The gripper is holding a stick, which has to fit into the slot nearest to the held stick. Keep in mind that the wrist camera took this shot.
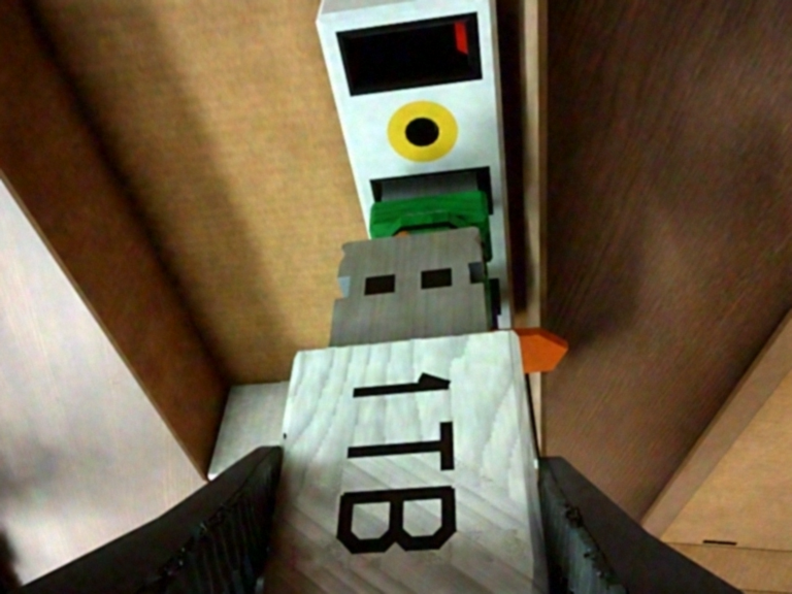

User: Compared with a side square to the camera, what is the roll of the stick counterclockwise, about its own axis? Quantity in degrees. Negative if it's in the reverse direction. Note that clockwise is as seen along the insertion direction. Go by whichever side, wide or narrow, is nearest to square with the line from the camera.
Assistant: 10
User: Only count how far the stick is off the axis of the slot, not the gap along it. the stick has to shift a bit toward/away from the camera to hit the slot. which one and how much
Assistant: toward, 15.2 mm
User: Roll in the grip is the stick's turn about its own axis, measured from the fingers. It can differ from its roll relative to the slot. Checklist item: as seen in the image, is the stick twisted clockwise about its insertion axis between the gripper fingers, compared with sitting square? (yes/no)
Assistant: No
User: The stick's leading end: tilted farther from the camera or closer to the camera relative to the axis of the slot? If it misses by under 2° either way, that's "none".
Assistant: none
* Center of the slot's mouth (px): (410, 56)
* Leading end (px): (413, 250)
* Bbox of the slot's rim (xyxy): [342, 18, 476, 90]
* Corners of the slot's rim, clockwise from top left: (342, 37), (471, 18), (476, 74), (354, 90)
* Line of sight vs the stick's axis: 41°
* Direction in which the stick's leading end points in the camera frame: [0.03, -0.71, 0.71]
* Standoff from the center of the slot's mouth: 73.2 mm
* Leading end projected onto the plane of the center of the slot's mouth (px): (417, 100)
